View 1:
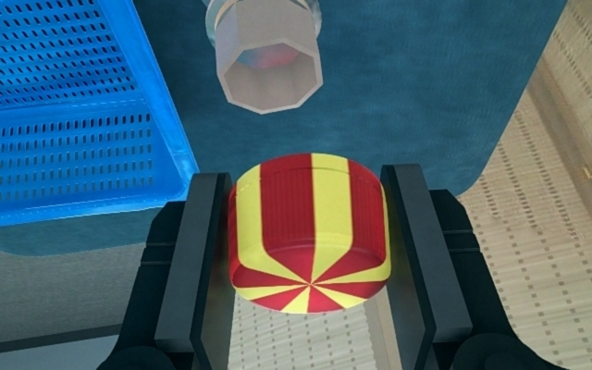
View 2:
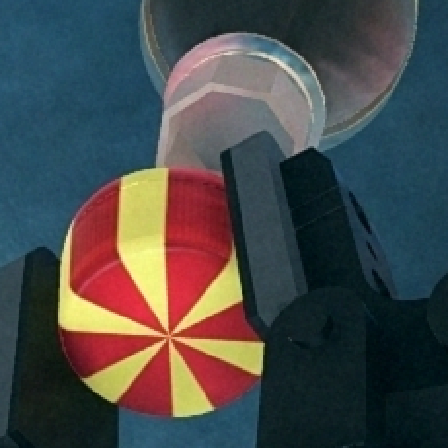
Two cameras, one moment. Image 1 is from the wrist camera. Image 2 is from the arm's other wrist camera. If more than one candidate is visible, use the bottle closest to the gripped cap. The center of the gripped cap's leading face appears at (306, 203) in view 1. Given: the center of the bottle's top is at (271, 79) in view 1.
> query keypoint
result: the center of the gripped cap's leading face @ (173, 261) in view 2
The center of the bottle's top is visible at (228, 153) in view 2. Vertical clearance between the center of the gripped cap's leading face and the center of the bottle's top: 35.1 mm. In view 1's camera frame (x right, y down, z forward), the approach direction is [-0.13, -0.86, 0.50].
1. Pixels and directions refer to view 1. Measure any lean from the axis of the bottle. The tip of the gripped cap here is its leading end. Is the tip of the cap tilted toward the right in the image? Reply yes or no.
yes
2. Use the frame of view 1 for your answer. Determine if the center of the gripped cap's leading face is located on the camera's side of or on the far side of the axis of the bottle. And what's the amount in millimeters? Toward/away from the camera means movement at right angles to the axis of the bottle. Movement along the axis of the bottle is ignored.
0 mm
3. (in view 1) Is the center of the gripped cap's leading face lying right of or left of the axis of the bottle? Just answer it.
Right
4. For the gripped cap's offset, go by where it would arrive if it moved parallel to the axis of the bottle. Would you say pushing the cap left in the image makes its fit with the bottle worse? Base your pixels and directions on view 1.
No
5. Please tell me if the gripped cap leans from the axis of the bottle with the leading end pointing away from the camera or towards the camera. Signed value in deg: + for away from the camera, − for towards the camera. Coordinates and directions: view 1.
8
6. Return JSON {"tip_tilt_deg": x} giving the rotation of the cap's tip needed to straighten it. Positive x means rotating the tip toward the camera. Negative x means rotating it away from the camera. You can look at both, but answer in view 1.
{"tip_tilt_deg": 8}
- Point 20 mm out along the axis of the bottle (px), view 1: (281, 146)
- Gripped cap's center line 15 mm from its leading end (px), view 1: (309, 269)
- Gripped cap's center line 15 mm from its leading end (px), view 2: (169, 323)
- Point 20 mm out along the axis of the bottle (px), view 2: (209, 205)
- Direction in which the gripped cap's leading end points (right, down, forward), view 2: [0.02, -0.48, 0.88]
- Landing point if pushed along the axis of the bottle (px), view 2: (211, 163)
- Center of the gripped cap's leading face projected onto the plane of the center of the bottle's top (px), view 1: (286, 76)
